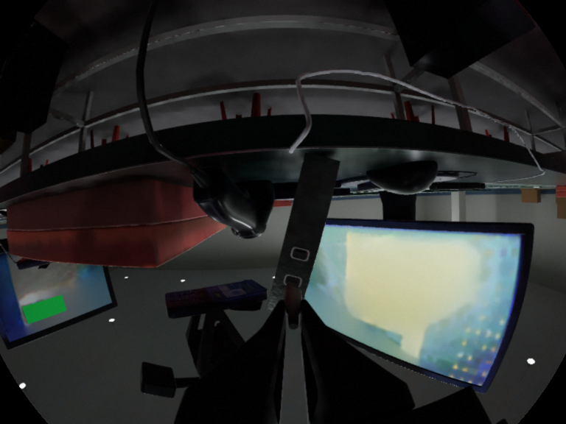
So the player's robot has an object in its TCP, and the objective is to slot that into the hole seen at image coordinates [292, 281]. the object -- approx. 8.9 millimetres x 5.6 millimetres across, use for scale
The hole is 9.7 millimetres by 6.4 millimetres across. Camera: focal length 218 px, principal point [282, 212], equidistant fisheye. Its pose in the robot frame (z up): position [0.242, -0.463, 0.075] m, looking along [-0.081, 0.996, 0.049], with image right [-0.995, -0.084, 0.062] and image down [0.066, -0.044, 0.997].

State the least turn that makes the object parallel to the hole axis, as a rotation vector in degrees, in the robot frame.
[16, 3, 4]

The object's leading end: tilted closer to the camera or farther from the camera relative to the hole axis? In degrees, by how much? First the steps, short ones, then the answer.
If it were straight, the object would be seen about 22° from end-on
It's seen about 38° from end-on
Its rear end leans 38 - 22 = 16° farther from the camera, so its leading end points closer to the camera
Answer: closer, 16°

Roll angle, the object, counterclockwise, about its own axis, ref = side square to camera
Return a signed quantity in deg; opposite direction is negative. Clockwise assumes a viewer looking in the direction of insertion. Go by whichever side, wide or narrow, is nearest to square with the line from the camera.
-25

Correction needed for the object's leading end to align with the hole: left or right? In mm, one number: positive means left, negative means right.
0.2

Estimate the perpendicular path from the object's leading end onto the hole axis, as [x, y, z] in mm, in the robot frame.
[2.0, 0.4, 7.4]

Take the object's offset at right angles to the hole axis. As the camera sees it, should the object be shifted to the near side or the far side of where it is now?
the far side

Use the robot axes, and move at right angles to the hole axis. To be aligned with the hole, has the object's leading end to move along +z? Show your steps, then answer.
Move right ≈ -0.2 mm, along [-0.95, -0.20, 0.24]
Move farther from the camera ≈ 7.7 mm, along [0.24, 0.05, 0.97]
z: -0.2 × 0.24 + 7.7 × 0.97 = 7.4 mm
Answer: yes

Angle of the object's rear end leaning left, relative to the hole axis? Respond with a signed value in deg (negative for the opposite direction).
-8

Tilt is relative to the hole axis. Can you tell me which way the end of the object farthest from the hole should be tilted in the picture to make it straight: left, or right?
Left
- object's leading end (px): [292, 283]
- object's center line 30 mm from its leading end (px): [293, 323]
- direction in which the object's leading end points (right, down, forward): [0.02, -0.34, 0.94]
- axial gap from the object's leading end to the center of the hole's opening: 22.5 mm
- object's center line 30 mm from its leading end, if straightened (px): [287, 308]
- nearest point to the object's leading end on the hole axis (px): [289, 295]
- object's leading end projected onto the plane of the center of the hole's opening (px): [295, 270]
